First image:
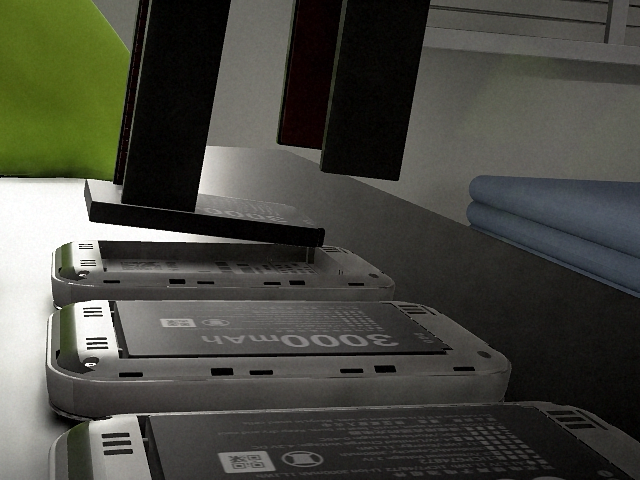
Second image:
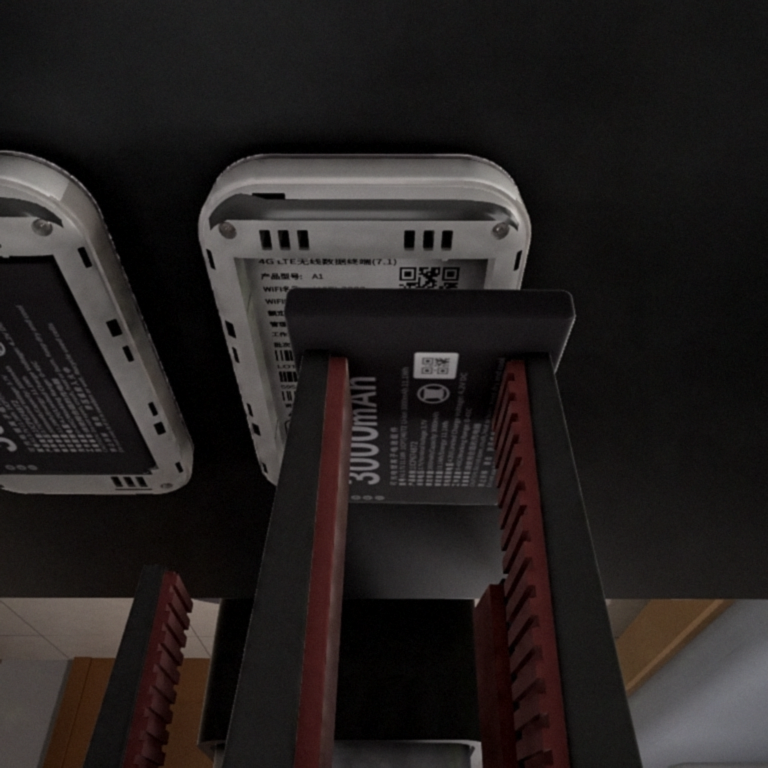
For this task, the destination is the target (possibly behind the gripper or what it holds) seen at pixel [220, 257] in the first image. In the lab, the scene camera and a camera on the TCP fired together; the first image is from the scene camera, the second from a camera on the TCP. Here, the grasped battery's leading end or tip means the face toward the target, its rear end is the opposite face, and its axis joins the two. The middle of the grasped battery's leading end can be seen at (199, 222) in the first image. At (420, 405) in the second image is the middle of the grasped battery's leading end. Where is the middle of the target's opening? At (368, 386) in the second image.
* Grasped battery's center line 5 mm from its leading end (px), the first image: (202, 208)
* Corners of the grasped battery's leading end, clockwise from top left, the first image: (83, 196), (289, 222), (325, 250), (88, 222)
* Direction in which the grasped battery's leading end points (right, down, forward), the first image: [-0.17, 0.97, 0.17]
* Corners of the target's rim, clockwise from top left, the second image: (231, 254), (498, 255), (459, 475), (281, 474)
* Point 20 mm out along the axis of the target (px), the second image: (366, 459)
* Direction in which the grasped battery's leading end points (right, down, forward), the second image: [0.02, -0.83, 0.56]
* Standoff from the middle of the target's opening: 9.7 mm
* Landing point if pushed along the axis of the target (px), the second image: (418, 371)
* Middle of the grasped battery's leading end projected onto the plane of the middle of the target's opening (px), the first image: (198, 250)
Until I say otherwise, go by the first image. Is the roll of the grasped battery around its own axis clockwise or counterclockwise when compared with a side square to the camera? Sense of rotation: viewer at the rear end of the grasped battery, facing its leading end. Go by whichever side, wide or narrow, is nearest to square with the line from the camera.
Counterclockwise
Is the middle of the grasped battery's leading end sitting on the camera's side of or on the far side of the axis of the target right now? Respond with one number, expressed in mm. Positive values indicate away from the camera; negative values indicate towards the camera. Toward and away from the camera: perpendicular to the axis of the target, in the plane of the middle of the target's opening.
10.6
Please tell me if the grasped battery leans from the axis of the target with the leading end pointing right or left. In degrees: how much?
6 deg left
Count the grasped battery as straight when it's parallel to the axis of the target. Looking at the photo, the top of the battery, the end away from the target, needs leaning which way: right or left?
left
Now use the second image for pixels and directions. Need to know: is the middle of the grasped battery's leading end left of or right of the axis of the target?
Right
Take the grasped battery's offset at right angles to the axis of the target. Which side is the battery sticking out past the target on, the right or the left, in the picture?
right
